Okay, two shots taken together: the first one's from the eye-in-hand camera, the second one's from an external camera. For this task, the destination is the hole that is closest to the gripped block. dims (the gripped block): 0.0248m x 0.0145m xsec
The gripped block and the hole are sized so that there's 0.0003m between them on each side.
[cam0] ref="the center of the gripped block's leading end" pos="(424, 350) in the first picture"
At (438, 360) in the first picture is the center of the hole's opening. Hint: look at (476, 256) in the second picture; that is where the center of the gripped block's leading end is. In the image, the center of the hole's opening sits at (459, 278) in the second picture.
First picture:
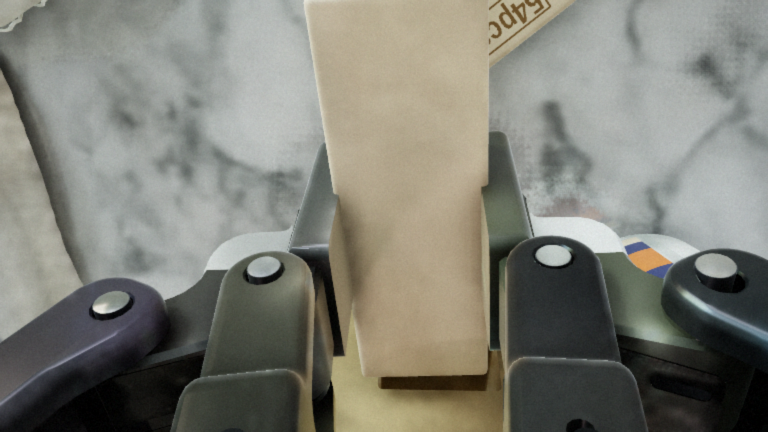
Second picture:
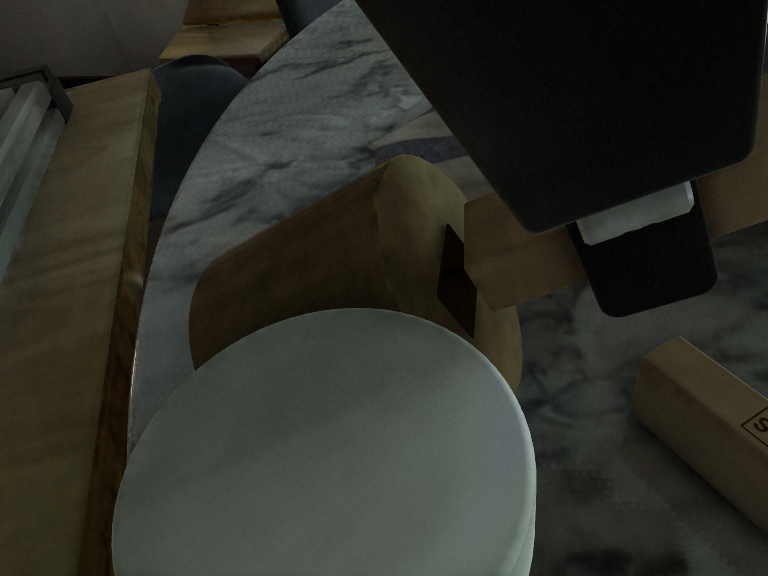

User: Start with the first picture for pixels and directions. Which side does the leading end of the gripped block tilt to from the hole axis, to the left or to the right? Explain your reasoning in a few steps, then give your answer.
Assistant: Leading end at (424, 350)
50 mm back along its center line: (408, 135)
If it were straight, that would be at (434, 148)
The difference has a component of 28.0 px to the left
At about 6.27 px/mm, that's 28.0 / 6.27 = 4.5 mm
Its rear end leans asin(4.5 / 50) = 5° that way, so its leading end points to the right
Answer: Right

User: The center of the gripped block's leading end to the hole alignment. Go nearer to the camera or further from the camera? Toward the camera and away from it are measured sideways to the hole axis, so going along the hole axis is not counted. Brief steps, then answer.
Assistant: The first picture: leading end at (424, 350), hole at (438, 360)
The second picture: leading end at (476, 256), hole at (459, 278)
Let g be the gap along the axis, d the offset away from the first picture's camera, and s the offset to the right in the first picture
s ≈ -3.1 mm
In the first picture it looks 1.6 mm out along the axis: 0.61 g + 0.79 d + 0.01 s = 1.6
In the second picture it looks 5.4 mm out along the axis: 0.92 g + 0.22 d - 0.34 s = 5.4
Solving: g = 5.2 mm, d = -1.9 mm
Answer: Further

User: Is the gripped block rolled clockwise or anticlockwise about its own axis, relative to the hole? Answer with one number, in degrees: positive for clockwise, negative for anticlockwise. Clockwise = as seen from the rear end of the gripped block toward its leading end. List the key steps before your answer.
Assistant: Across its leading end, its midline runs from (364, 352) to (484, 349)
Matched to the hole, that would run from (364, 353) to (484, 348)
So it's rolled about 1° clockwise
Answer: 1

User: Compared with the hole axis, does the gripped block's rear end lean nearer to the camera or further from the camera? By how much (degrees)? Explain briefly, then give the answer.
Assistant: Leading end at (424, 350)
50 mm back along its center line: (408, 135)
If it were straight, that would be at (434, 148)
The difference has a component of 14.0 px further from the camera
At about 3.47 px/mm, that's 14.0 / 3.47 = 4.0 mm
Its rear end leans asin(4.0 / 50) = 5° that way, so its leading end points nearer to the camera
Answer: Further, 5 degrees

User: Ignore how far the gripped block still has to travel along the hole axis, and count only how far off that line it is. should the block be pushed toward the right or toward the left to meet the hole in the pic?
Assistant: toward the right

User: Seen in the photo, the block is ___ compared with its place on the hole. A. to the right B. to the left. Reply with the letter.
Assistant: B
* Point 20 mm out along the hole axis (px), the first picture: (443, 295)
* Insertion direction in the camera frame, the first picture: [0.01, 0.77, 0.64]
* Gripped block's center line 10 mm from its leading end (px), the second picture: (518, 240)
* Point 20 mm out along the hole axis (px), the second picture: (541, 246)
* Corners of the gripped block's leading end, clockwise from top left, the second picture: (462, 202), (488, 246), (491, 315), (462, 268)
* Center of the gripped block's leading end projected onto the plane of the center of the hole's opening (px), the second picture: (456, 264)
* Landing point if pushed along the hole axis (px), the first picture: (423, 366)
